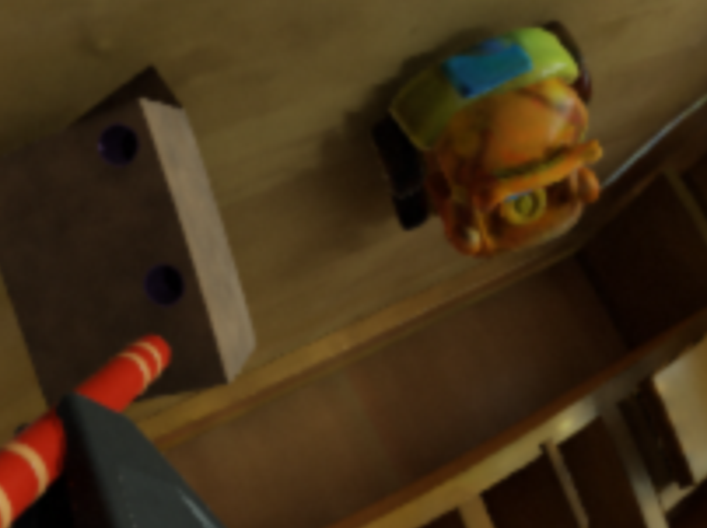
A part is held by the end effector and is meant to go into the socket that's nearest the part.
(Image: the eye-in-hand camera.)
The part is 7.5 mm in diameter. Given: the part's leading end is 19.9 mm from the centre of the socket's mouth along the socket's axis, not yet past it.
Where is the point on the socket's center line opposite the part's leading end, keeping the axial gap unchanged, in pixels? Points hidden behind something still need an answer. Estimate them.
(130, 304)
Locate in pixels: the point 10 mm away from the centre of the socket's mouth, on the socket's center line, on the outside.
(148, 294)
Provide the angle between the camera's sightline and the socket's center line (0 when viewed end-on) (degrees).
20.7 degrees
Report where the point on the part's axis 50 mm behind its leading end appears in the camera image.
(23, 467)
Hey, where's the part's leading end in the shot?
(153, 351)
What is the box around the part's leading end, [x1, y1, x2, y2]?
[135, 332, 171, 369]
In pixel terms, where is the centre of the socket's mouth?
(163, 285)
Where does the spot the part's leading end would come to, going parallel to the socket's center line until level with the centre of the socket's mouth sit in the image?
(183, 326)
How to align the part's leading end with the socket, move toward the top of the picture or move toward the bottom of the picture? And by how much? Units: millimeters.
Up, 8.5 mm
